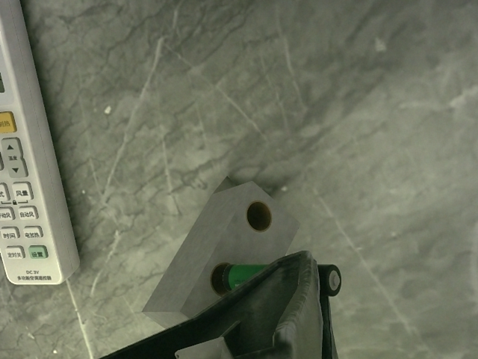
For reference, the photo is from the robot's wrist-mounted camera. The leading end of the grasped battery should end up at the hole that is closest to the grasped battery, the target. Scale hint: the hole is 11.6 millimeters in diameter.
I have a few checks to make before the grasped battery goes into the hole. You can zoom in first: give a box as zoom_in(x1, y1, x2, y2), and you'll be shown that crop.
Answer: zoom_in(190, 230, 290, 330)
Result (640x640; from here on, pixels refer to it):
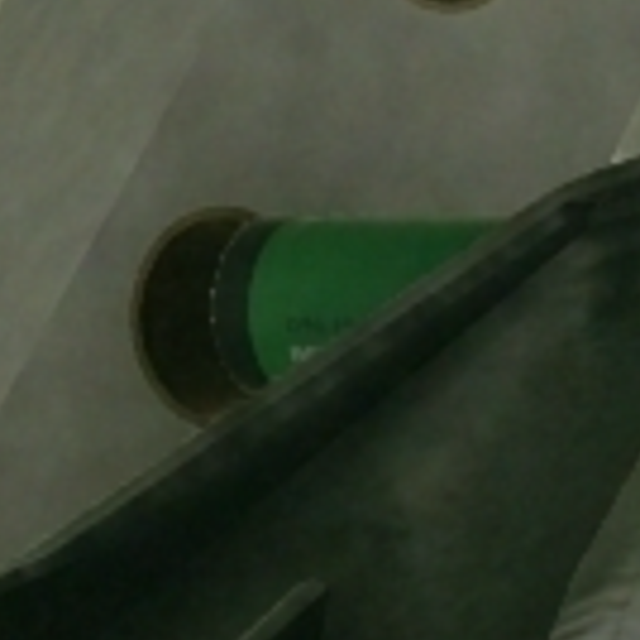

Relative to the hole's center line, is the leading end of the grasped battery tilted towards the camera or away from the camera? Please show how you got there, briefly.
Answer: Leading end at (261,306)
10 mm back along its center line: (398,309)
If it were straight, that would be at (357,297)
The difference has a component of 44.8 px away from the camera
At about 15.02 px/mm, that's 44.8 / 15.02 = 3.0 mm
Its tail end leans asin(3.0 / 10) = 17° that way, so its leading end points towards the camera
Answer: towards
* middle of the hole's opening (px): (226,318)
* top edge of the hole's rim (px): (217,216)
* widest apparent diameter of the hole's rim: 204 px
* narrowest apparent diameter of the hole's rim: 169 px
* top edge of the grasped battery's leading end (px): (259,215)
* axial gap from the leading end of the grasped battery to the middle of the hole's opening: 4.5 mm
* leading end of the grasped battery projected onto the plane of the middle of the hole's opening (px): (220,310)
